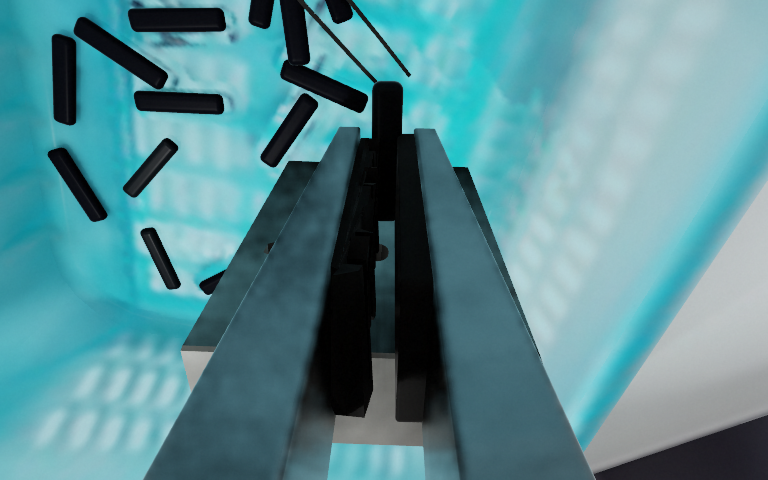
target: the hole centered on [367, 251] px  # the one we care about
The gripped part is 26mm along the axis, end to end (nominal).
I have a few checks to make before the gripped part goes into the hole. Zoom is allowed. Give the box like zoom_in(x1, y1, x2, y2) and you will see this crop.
zoom_in(260, 50, 560, 350)
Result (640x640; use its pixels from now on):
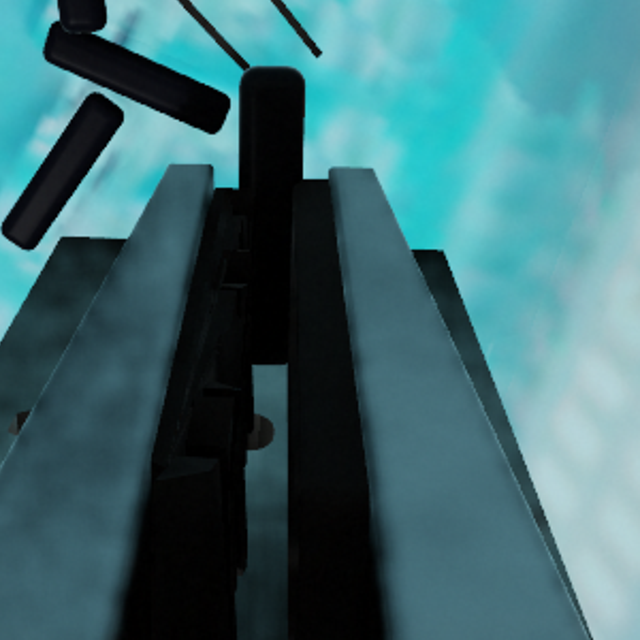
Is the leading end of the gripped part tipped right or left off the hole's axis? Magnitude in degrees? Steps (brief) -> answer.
Leading end at (266, 361)
20 mm back along its center line: (271, 145)
If it were straight, that would be at (274, 144)
The difference has a component of 3.5 px left
At about 12.23 px/mm, that's 3.5 / 12.23 = 0.3 mm
Its tail end leans asin(0.3 / 20) = 1° that way, so its leading end points right
Answer: 1° right
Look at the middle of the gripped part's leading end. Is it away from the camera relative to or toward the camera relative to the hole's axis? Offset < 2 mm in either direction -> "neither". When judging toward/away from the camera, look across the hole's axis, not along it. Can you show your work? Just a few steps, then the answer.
Leading end at (266, 361), hole at (230, 430)
Gap along the axis ≈ 11.9 mm
Pushed straight in, it lands at (263, 469)
Its miss has a component of 38.0 px toward the camera
Scale that way ≈ 5.32 px/mm
Offset = 38.0 / 5.32 = 7.1 mm
Answer: toward
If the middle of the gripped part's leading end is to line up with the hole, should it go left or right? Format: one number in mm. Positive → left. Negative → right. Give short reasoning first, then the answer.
Leading end at (266, 361), hole at (230, 430)
Gap along the axis ≈ 11.9 mm
Pushed straight in, it lands at (263, 469)
Its miss has a component of 33.8 px right
Scale that way ≈ 9.89 px/mm
Offset = 33.8 / 9.89 = 3.4 mm
Answer: +3.4
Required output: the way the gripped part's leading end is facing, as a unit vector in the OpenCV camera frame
[-0.02, 0.86, 0.50]
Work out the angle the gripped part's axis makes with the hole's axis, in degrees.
1
